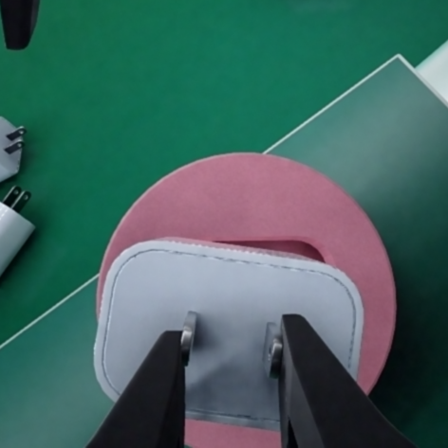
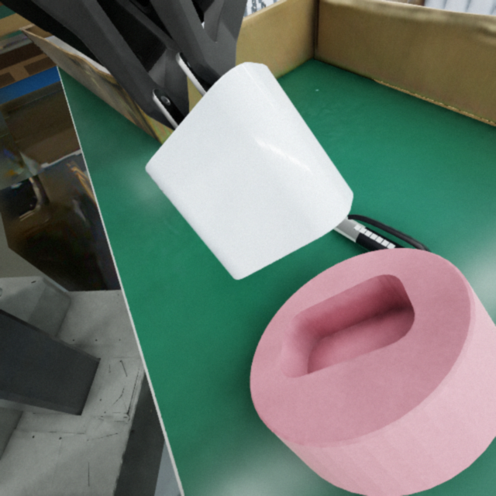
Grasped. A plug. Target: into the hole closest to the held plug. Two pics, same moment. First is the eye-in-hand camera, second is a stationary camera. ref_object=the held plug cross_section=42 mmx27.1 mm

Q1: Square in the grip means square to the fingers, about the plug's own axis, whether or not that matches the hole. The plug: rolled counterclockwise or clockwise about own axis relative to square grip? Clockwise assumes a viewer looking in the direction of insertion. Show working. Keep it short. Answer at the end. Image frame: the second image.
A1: Across its leading end, its midline runs from (244, 265) to (354, 203)
Square in the fingers, that would run from (241, 270) to (354, 200)
So it's rolled about 8° clockwise
Answer: clockwise
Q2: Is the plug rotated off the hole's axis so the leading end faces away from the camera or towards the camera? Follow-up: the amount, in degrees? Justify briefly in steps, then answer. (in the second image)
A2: Leading end at (291, 238)
50 mm back along its center line: (186, 98)
If it were straight, that would be at (179, 97)
The difference has a component of 4.1 px away from the camera
At about 1.05 px/mm, that's 4.1 / 1.05 = 3.9 mm
Its tail end leans asin(3.9 / 50) = 4° that way, so its leading end points towards the camera
Answer: 4° towards
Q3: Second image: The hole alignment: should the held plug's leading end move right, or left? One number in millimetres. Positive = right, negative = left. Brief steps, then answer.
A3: Leading end at (291, 238), hole at (337, 323)
Gap along the axis ≈ 34.2 mm
Pushed straight in, it lands at (352, 315)
Its miss has a component of 16.4 px right
Scale that way ≈ 2.98 px/mm
Offset = 16.4 / 2.98 = 5.5 mm
Answer: -5.5
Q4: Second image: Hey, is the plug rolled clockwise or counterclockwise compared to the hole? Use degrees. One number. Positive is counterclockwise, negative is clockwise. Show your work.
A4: Across its leading end, its midline runs from (244, 265) to (354, 203)
Matched to the hole, that would run from (241, 270) to (354, 200)
So it's rolled about 9° clockwise
Answer: -9
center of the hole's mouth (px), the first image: (246, 299)
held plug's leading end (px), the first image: (226, 308)
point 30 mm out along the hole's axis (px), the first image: (250, 301)
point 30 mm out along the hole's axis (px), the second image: (285, 259)
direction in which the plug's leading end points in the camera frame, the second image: [0.61, 0.77, 0.17]
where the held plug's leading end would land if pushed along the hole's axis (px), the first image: (225, 305)
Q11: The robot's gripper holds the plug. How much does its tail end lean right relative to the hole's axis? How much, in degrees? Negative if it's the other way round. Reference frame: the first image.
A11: 0
